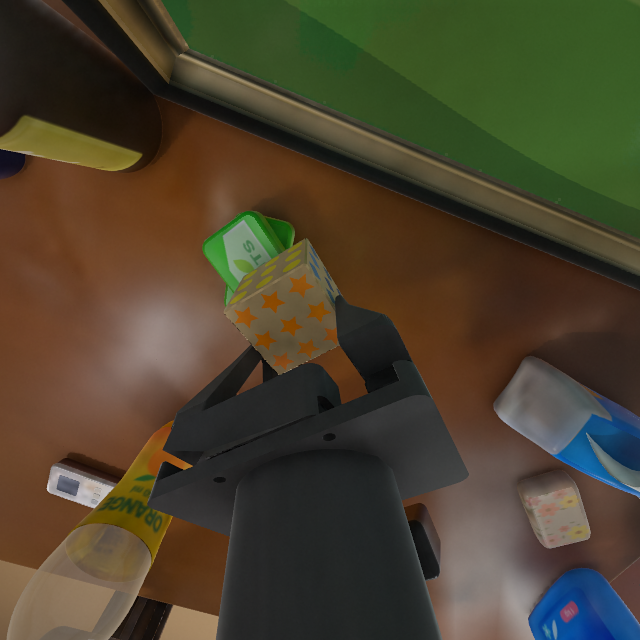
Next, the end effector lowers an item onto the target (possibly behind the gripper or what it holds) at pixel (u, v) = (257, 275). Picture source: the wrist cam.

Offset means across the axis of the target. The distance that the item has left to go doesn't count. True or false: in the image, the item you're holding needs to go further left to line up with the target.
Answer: True
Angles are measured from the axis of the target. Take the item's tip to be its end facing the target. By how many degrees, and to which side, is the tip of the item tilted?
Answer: 4° to the left
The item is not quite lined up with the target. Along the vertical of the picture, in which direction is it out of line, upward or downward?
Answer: Downward
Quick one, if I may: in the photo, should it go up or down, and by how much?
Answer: Up, 7.3 mm
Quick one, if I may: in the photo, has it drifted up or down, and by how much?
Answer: Down, 7.3 mm
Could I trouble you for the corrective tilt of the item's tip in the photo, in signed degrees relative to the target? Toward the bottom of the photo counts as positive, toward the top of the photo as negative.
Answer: +9°
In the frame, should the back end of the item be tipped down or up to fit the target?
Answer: up
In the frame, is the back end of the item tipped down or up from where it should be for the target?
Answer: down
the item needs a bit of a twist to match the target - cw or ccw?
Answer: ccw
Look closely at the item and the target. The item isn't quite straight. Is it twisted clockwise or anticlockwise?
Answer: clockwise
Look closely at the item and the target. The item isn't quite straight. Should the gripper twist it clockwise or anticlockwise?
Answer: anticlockwise
